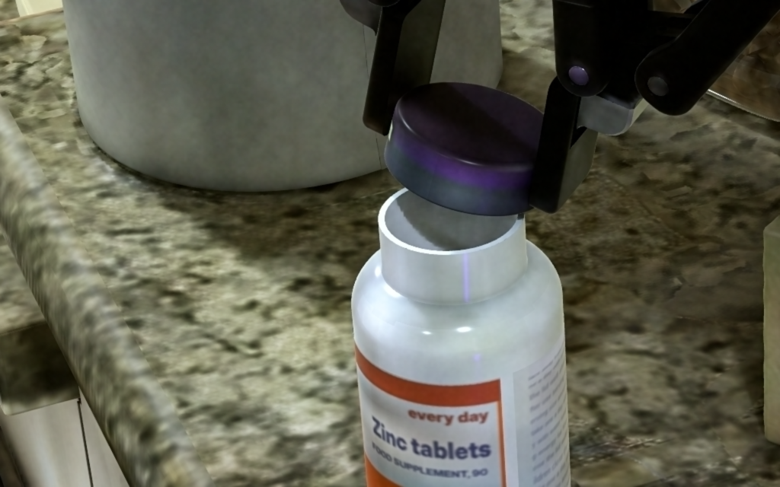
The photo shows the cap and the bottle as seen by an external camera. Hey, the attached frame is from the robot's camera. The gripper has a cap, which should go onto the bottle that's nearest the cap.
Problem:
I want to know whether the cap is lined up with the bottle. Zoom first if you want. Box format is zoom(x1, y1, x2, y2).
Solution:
zoom(360, 20, 650, 310)
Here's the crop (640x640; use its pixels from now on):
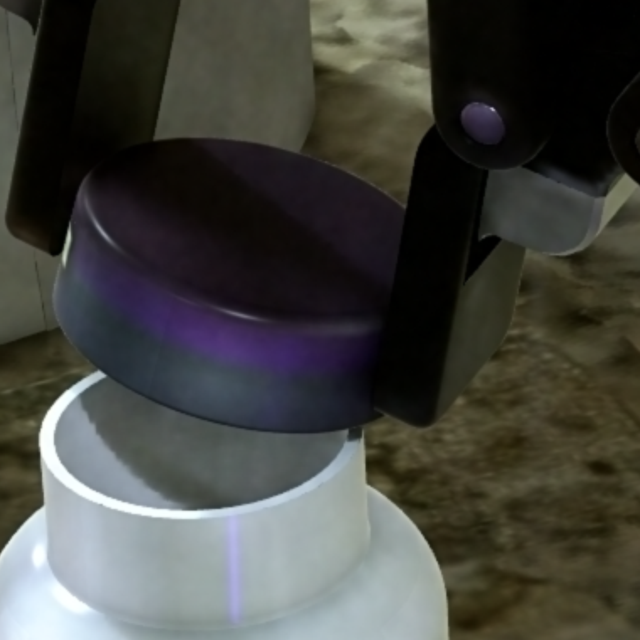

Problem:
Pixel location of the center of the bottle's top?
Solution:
[201, 430]

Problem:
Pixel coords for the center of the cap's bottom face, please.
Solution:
[234, 336]

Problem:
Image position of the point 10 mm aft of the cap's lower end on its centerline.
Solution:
[255, 255]

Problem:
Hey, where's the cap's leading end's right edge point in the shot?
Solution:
[416, 368]

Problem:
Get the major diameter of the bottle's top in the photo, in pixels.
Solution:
324

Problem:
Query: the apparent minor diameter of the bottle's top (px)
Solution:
171

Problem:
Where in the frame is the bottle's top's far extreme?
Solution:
[196, 345]

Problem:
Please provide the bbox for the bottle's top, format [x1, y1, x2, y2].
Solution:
[39, 346, 363, 518]

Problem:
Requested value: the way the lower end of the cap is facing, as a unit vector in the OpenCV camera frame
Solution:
[-0.21, 0.84, 0.51]

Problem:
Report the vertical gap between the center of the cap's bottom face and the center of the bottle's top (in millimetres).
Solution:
6

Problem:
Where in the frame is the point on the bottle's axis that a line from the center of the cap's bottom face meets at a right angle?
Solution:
[197, 383]

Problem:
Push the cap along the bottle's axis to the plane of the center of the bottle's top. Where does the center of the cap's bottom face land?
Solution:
[237, 383]

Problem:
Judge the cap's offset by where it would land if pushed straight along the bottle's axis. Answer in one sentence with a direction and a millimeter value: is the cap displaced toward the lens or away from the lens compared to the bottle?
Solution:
It is displaced 9 mm away from the lens.

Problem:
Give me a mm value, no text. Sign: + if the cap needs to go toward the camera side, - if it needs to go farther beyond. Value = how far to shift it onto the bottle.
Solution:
9

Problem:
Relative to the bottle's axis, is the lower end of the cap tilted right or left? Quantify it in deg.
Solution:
16° left

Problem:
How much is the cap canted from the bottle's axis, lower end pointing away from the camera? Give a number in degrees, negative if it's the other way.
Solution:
-1
